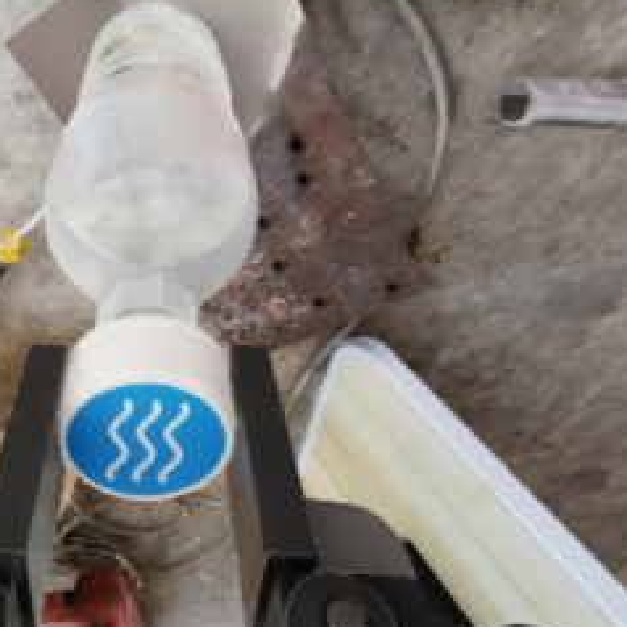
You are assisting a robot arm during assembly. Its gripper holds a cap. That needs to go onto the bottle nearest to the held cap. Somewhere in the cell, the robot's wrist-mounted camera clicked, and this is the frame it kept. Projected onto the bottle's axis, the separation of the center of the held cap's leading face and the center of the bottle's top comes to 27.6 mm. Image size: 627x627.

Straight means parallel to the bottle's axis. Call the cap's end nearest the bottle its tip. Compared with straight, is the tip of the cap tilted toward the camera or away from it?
The tip is tilted 6° away from the camera.

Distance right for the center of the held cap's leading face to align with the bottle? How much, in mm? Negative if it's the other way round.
-0.3

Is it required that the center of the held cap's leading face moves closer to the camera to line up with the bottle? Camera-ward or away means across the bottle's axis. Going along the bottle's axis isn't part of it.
no
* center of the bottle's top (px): (147, 340)
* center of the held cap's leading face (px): (147, 383)
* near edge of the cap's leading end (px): (149, 314)
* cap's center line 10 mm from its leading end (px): (147, 424)
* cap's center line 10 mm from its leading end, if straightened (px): (147, 428)
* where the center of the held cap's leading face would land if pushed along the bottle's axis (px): (149, 287)
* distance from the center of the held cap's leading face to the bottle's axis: 16.9 mm
